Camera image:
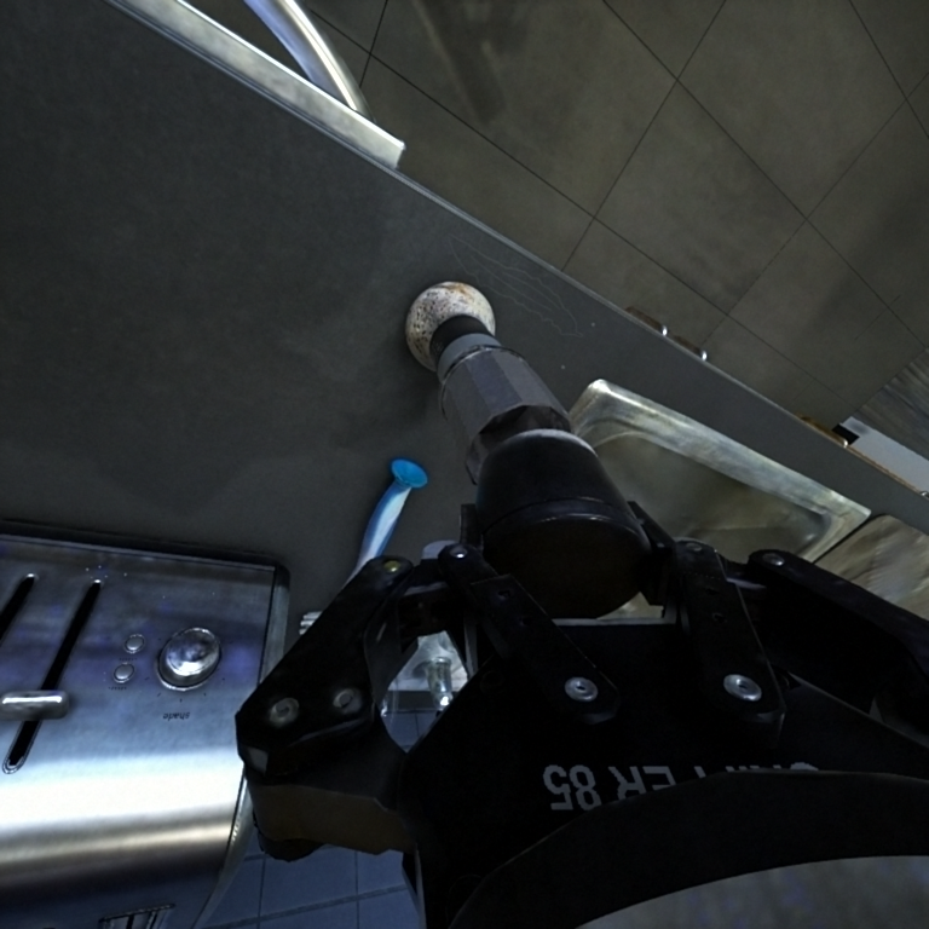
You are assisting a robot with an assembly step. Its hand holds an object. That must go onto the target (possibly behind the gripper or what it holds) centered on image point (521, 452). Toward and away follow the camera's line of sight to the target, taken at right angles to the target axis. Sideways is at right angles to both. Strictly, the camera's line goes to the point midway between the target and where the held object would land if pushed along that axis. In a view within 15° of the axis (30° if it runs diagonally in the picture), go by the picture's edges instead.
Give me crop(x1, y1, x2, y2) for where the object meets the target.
crop(360, 360, 690, 690)
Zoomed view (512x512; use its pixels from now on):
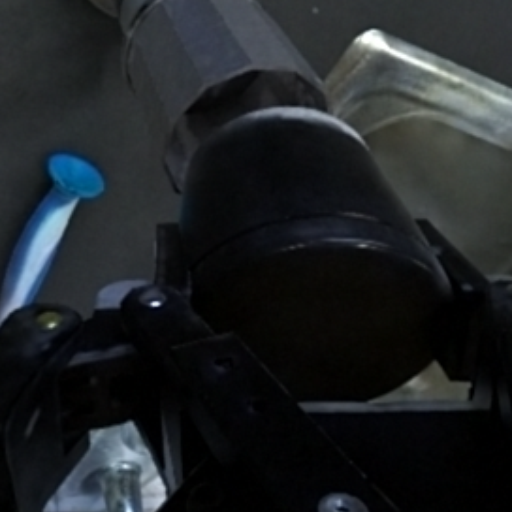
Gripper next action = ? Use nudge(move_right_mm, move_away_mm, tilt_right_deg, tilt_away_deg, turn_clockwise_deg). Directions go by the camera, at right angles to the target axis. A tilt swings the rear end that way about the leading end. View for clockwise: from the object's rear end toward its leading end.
nudge(-1.0, -9.4, 11, 6, 0)
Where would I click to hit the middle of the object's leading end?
[276, 182]
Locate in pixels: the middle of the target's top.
[249, 142]
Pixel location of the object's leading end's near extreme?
[240, 113]
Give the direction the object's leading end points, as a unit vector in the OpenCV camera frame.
[0.00, -0.63, 0.78]
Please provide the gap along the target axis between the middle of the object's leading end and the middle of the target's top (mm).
9
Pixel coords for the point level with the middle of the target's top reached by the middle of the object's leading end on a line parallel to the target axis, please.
[265, 162]
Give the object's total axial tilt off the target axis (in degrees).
13
